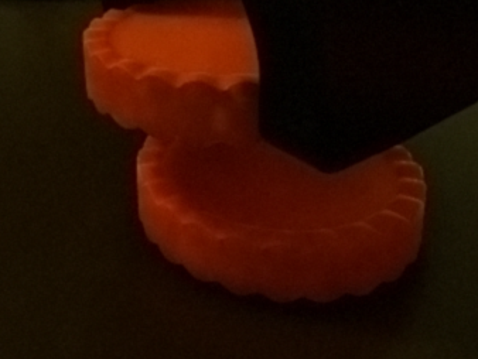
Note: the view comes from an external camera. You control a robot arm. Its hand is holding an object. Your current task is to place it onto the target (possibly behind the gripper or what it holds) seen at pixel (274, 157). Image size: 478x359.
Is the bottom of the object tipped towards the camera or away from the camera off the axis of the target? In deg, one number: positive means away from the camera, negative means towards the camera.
1
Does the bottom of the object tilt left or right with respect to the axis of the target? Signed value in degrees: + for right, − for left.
1
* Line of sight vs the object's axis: 67°
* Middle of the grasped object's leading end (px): (226, 81)
